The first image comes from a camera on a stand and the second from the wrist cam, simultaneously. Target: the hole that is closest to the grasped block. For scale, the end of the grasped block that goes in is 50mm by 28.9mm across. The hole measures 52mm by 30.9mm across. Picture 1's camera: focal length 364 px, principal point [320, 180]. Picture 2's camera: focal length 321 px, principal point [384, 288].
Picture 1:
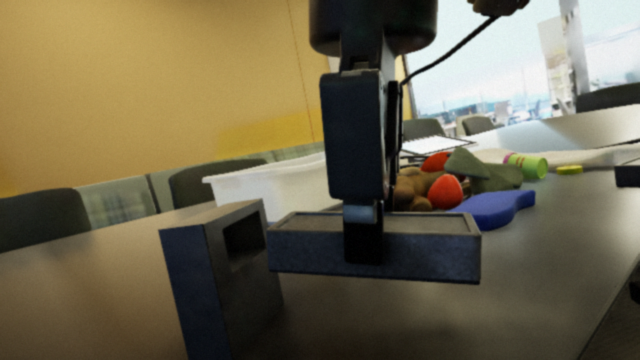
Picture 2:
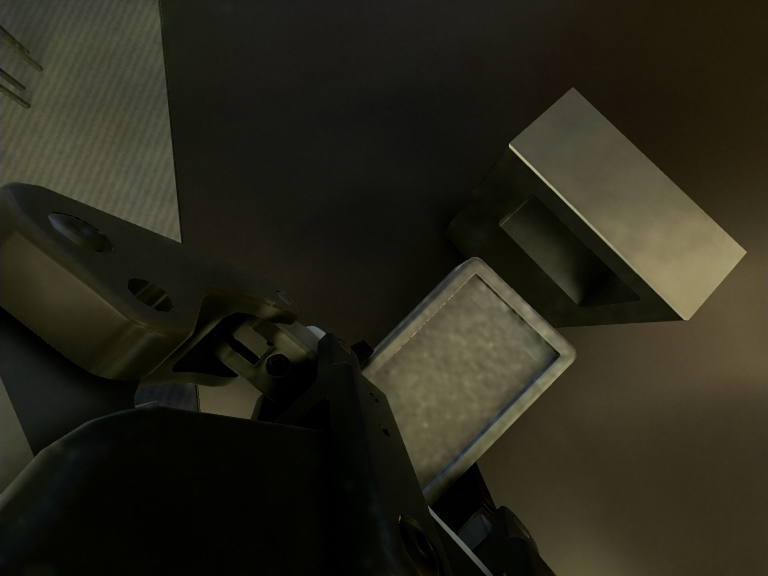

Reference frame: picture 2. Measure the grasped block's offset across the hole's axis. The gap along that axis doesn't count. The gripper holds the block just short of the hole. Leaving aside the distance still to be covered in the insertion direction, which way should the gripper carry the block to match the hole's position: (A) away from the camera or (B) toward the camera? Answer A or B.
B
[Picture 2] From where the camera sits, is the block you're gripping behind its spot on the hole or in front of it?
Behind
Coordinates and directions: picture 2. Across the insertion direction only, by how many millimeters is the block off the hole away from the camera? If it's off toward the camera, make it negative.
+3 mm
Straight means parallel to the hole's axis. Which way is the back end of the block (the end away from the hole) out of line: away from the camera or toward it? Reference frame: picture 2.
Away from the camera
